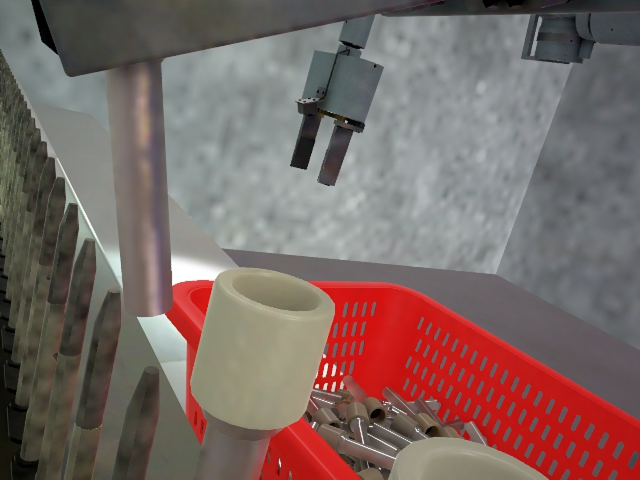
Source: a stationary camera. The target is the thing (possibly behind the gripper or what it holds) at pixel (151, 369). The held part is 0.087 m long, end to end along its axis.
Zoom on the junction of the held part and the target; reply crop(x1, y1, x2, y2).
crop(0, 170, 260, 430)
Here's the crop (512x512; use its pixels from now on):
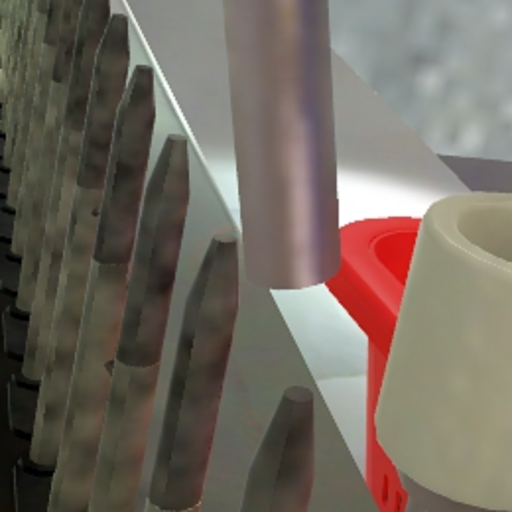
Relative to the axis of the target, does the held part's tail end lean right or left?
Left
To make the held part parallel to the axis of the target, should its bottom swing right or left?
Left
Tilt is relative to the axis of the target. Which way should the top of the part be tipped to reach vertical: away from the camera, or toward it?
away
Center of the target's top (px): (298, 393)
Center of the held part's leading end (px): (293, 268)
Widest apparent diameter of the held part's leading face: 95 px
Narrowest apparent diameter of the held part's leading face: 41 px
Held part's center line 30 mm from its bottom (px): (278, 46)
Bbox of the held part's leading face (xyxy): [245, 248, 340, 289]
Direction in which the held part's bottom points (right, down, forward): [-0.04, 0.94, 0.34]
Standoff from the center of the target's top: 18 mm
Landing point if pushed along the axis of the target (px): (268, 388)
